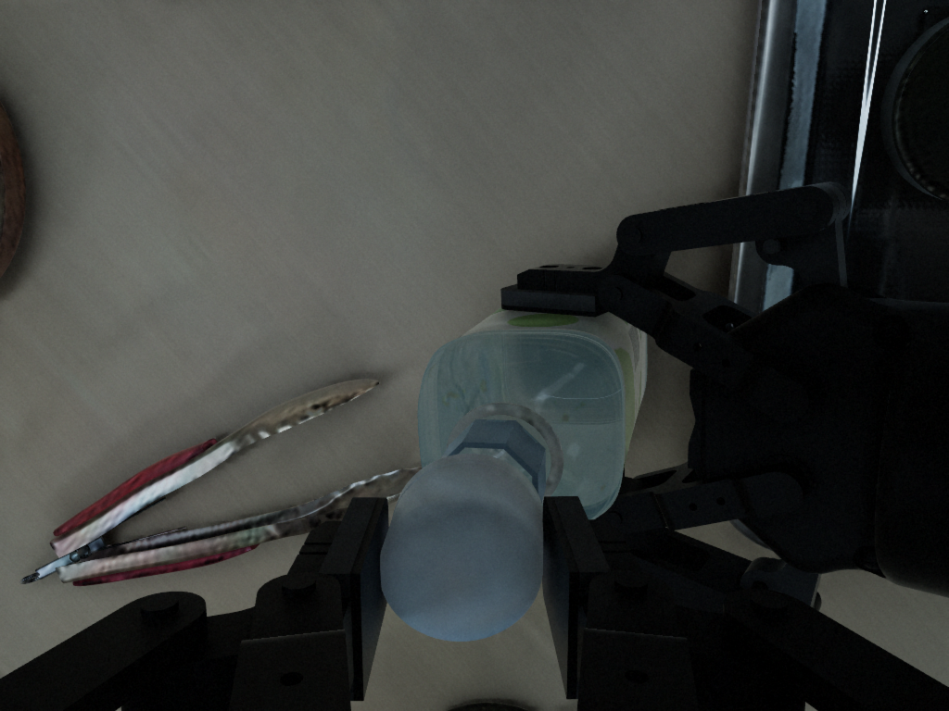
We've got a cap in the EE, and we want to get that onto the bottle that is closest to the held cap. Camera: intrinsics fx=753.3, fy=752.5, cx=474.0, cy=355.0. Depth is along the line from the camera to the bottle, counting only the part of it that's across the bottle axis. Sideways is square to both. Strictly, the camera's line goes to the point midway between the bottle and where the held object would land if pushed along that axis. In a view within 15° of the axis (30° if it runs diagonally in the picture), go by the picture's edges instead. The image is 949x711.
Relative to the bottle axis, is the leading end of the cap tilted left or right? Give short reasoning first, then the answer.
Leading end at [469, 521]
20 mm back along its center line: [469, 574]
If it were straight, that would be at [447, 569]
The difference has a component of 21.9 px right
At about 5.31 px/mm, that's 21.9 / 5.31 = 4.1 mm
Its rear end leans asin(4.1 / 20) = 12° that way, so its leading end points left
Answer: left
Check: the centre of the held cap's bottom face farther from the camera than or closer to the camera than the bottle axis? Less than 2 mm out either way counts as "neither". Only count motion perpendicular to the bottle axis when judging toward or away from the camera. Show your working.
Leading end at [469, 521], bottle at [486, 492]
Gap along the axis ≈ 21.8 mm
Pushed straight on, it lands at [487, 479]
Its miss has a component of 11.7 px closer to the camera
Scale that way ≈ 3.73 px/mm
Offset = 11.7 / 3.73 = 3.1 mm
Answer: closer
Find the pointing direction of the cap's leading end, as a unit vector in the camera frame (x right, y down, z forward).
[-0.01, -0.30, 0.96]
